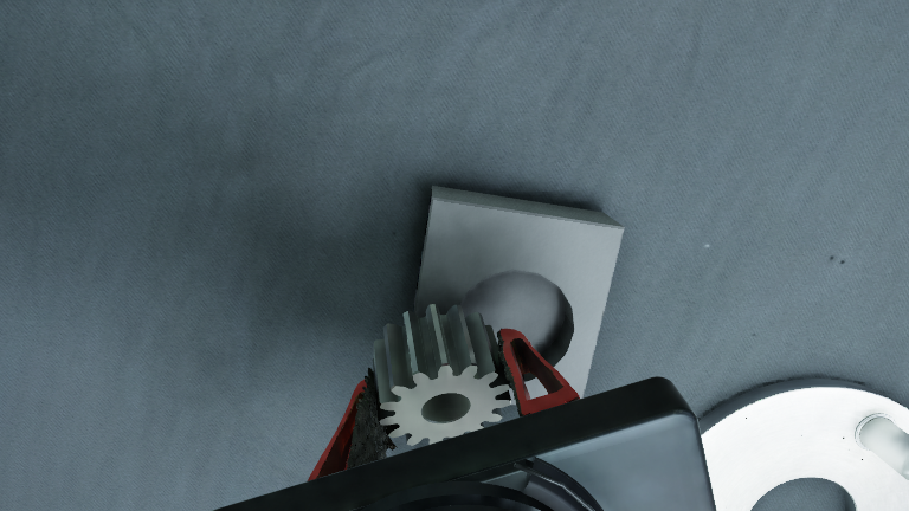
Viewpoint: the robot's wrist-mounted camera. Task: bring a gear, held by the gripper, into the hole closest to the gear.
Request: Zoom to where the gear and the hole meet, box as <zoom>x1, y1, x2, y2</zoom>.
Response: <zoom>250, 21, 740, 511</zoom>
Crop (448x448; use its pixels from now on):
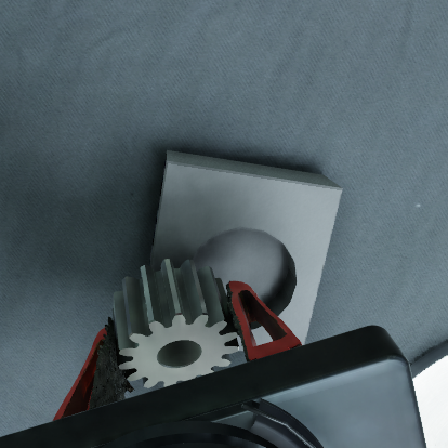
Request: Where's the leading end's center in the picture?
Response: (168, 298)
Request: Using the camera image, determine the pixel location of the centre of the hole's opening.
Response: (241, 280)
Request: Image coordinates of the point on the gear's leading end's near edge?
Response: (161, 258)
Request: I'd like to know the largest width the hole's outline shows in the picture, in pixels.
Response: 110
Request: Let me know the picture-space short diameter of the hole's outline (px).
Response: 102
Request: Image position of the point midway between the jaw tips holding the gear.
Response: (170, 307)
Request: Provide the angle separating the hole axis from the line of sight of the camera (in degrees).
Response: 24
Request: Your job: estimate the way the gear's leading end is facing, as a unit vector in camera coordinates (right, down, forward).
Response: [-0.18, -0.63, 0.75]
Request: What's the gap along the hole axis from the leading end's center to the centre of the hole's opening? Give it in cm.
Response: 1.06 cm
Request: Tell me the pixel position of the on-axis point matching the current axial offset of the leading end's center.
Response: (245, 291)
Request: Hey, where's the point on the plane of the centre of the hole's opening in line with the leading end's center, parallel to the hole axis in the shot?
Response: (168, 287)
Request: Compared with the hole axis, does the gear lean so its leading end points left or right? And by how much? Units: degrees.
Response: 5° left
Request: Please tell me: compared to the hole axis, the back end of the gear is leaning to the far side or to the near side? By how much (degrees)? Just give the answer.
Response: 26° to the far side
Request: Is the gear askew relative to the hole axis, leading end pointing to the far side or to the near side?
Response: Near side
